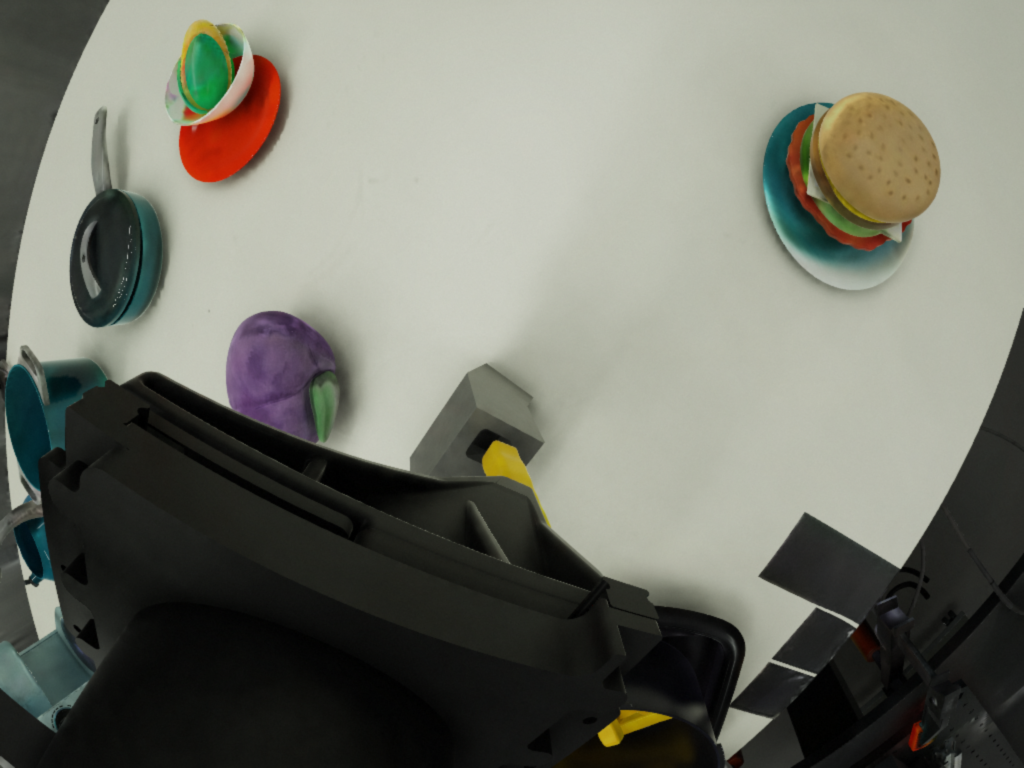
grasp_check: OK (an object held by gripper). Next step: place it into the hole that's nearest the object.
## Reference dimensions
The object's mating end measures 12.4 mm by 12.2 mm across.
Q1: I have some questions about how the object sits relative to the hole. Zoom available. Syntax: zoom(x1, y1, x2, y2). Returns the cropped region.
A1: zoom(460, 390, 560, 490)
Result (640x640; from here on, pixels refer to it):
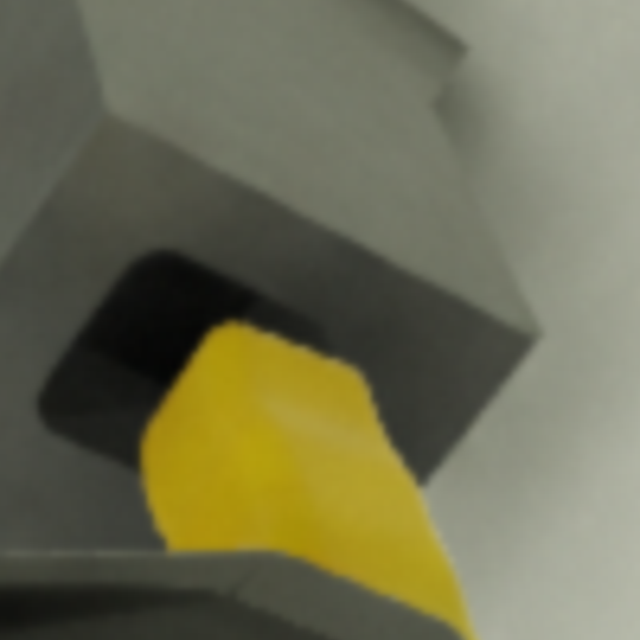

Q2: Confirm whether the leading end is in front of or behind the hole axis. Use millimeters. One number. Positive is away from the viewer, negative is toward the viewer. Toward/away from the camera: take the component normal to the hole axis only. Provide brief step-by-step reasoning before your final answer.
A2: Leading end at (247, 396), hole at (183, 377)
Gap along the axis ≈ 7.2 mm
Pushed straight in, it lands at (229, 338)
Its miss has a component of 24.3 px toward the viewer
Scale that way ≈ 12.8 px/mm
Offset = 24.3 / 12.8 = 1.9 mm
Answer: -1.9

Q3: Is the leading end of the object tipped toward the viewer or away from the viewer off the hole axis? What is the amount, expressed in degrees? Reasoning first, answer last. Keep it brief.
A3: If it were straight, the object would be seen about 34° from end-on
It's seen about 34° from end-on
Its tail end leans 34 - 34 = 0°
Answer: 0°

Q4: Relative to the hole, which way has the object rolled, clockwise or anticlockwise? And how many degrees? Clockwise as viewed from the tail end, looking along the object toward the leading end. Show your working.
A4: Across its leading end, its midline runs from (207, 460) to (288, 331)
Matched to the hole, that would run from (201, 458) to (294, 334)
So it's rolled about 5° anticlockwise
Answer: Anticlockwise, 5°

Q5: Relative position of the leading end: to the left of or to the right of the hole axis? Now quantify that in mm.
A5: Right, 3.6 mm

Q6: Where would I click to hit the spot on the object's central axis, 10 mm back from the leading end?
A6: (278, 484)

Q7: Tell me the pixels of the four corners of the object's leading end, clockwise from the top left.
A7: (213, 301), (361, 360), (280, 487), (133, 432)

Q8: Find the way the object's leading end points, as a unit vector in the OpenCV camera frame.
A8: [-0.21, -0.41, 0.89]

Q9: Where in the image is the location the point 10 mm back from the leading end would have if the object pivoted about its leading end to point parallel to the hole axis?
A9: (275, 484)

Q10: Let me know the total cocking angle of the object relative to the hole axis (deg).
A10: 1°
